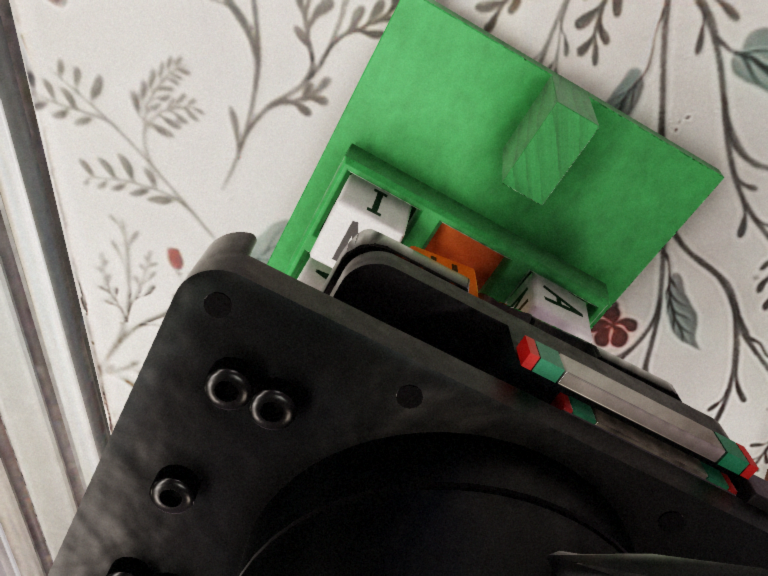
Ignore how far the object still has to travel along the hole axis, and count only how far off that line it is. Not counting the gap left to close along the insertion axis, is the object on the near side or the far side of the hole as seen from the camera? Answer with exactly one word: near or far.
far

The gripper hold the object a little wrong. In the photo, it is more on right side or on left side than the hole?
Left side

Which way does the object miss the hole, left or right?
left

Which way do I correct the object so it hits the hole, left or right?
right

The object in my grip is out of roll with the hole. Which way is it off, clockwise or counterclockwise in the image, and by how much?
Counterclockwise, by 7°.

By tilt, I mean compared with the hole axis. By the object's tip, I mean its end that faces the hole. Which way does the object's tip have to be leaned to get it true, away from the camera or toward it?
Toward

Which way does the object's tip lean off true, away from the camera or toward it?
Away

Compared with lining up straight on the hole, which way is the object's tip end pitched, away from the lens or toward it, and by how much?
Away from the lens, 6°

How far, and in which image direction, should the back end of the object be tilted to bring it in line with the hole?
5° to the left

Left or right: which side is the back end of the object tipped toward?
Right
